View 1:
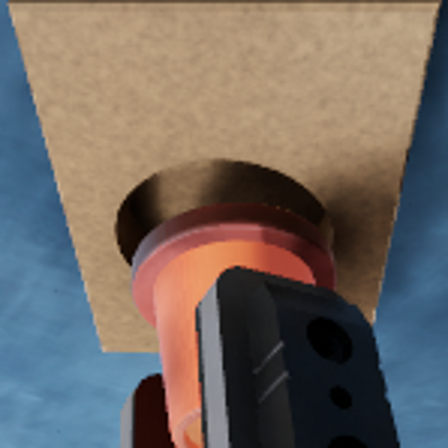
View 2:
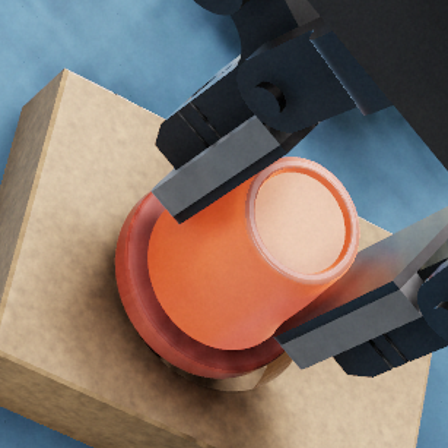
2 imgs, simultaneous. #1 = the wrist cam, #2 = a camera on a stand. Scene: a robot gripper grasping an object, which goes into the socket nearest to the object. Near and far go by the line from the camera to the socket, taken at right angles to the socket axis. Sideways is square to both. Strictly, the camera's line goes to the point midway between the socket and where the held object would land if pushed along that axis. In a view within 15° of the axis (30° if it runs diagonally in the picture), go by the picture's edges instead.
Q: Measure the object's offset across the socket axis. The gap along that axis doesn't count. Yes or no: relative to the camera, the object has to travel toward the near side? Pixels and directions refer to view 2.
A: No
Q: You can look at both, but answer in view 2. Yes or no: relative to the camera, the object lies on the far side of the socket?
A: No
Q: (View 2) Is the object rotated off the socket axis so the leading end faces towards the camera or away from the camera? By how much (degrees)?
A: Away, 4.6 degrees
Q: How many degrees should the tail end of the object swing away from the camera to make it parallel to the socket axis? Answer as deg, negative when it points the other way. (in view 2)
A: 4.6
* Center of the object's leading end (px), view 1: (232, 270)
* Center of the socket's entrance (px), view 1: (223, 241)
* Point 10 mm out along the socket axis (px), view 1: (220, 287)
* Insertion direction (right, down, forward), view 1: [0.05, -0.79, 0.61]
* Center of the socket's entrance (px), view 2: (214, 286)
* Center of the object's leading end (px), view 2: (206, 278)
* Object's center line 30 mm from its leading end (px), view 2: (301, 221)
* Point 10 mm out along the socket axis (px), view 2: (246, 264)
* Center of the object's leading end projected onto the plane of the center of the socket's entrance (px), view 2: (195, 286)
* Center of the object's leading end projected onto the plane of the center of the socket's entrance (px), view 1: (233, 254)
